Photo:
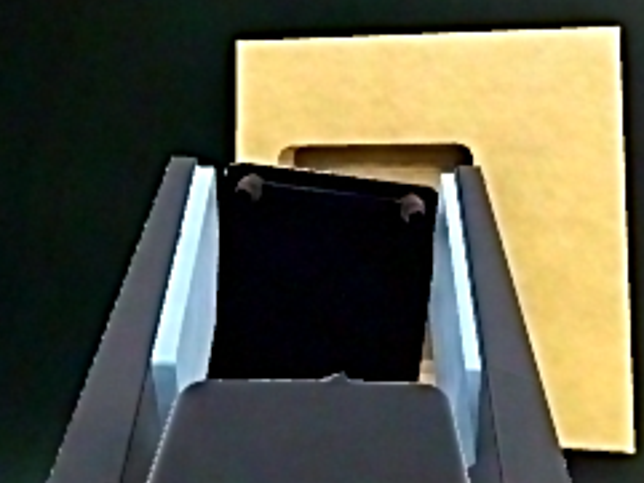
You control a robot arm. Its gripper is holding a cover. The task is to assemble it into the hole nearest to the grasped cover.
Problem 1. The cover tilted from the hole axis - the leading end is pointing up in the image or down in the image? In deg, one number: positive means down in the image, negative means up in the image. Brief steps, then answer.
Leading end at [318, 293]
10 mm back along its center line: [316, 308]
If it were straight, that would be at [300, 304]
The difference has a component of 3.7 px down in the image
At about 6.05 px/mm, that's 3.7 / 6.05 = 0.6 mm
Its tail end leans asin(0.6 / 10) = 3° that way, so its leading end points up in the image
=> -3

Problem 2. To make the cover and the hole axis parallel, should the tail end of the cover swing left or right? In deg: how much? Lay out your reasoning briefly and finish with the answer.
Leading end at [318, 293]
10 mm back along its center line: [316, 308]
If it were straight, that would be at [300, 304]
The difference has a component of 14.8 px right
At about 5.68 px/mm, that's 14.8 / 5.68 = 2.6 mm
Its tail end leans asin(2.6 / 10) = 15° that way, so its leading end points left
=> 15° left

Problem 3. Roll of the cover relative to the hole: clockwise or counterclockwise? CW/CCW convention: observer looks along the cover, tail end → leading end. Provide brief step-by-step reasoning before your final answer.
Across its leading end, its midline runs from [208, 279] to [428, 307]
Matched to the hole, that would run from [207, 296] to [429, 290]
So it's rolled about 9° clockwise
=> clockwise

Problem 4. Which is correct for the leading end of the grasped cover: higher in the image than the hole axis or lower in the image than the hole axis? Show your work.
Leading end at [318, 293], hole at [373, 256]
Gap along the axis ≈ 26.1 mm
Pushed straight in, it lands at [355, 270]
Its miss has a component of 14.6 px down in the image
Scale that way ≈ 4.85 px/mm
Offset = 14.6 / 4.85 = 3.0 mm
=> lower

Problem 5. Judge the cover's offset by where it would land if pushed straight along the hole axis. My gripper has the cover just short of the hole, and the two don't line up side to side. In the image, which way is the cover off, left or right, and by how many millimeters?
Left, 3.9 mm

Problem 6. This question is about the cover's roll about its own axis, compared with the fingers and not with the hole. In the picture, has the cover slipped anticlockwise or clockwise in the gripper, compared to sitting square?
clockwise

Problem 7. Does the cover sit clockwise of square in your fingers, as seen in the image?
Yes
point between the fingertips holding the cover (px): [325, 228]
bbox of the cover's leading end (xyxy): [190, 157, 444, 430]
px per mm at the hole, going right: 4.7
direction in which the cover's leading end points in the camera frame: [-0.04, 0.02, 1.00]
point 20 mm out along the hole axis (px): [348, 272]
